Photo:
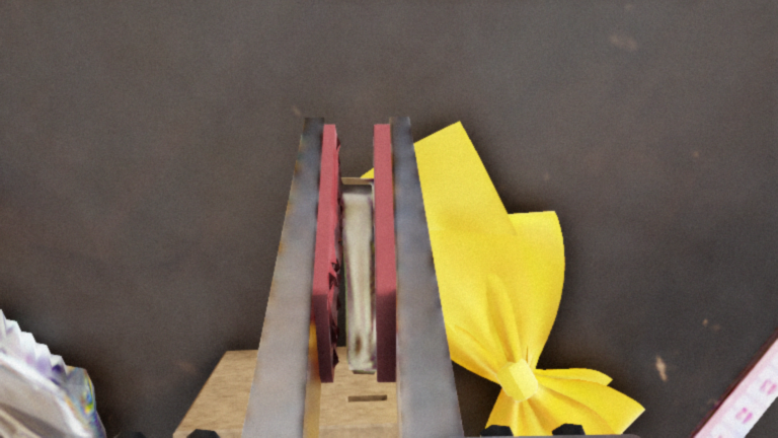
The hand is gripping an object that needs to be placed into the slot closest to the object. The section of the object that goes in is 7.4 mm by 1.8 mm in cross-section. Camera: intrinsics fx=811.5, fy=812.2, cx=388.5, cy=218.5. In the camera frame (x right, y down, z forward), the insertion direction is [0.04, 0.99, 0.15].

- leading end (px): [364, 373]
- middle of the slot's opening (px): [366, 398]
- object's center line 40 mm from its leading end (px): [358, 206]
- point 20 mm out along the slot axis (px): [362, 310]
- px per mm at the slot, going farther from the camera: 1.7
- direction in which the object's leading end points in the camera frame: [0.01, 0.89, 0.45]
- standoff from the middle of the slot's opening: 6.3 mm
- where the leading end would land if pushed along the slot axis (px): [365, 401]
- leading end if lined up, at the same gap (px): [365, 370]
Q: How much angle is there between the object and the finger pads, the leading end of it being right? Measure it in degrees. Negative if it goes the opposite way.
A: 0
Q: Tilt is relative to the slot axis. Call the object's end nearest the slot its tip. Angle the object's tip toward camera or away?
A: toward
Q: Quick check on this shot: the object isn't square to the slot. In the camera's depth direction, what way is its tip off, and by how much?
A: Away from the camera, 18°
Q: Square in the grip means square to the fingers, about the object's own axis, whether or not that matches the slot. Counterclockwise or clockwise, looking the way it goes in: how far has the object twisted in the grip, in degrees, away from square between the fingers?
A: clockwise, 7 degrees
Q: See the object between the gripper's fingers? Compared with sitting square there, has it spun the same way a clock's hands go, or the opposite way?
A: It has spun the same way as a clock's hands, by 7°.
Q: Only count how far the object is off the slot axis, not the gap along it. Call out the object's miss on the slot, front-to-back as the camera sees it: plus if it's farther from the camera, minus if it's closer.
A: -1.5 mm
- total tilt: 18°
